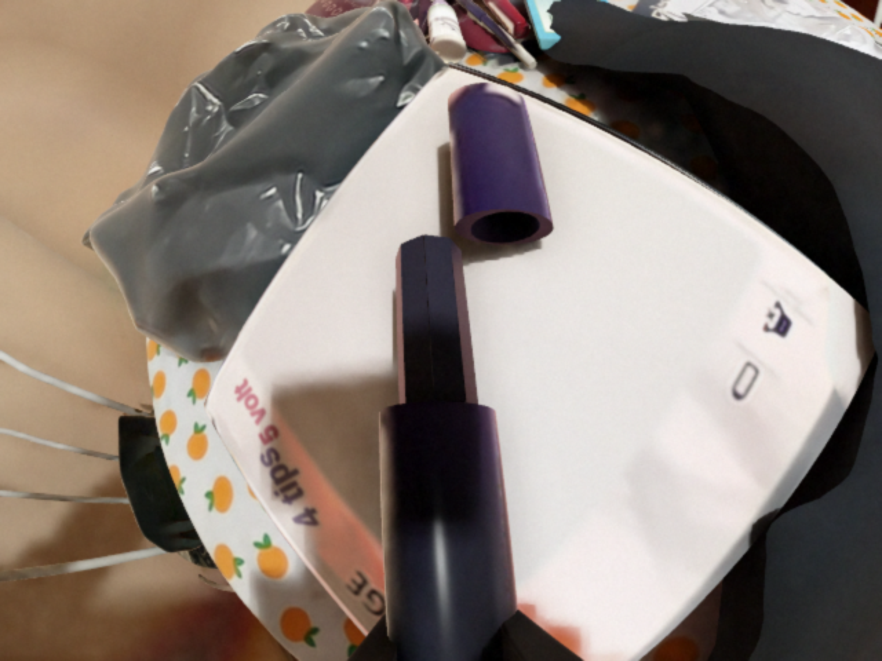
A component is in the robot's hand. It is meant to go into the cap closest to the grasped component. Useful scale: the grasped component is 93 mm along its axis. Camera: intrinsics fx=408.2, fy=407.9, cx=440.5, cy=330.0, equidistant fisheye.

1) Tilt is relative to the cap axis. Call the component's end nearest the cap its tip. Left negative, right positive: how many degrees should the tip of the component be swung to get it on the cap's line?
2°

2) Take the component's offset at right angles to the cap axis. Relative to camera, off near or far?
Far

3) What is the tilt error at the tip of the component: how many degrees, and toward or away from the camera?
12° away from the camera

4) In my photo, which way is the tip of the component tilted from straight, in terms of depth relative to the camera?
Away from the camera

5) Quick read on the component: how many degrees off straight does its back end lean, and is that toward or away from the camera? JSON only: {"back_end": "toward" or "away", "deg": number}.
{"back_end": "toward", "deg": 12}

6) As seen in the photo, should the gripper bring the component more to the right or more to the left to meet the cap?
It should bring it more to the right.
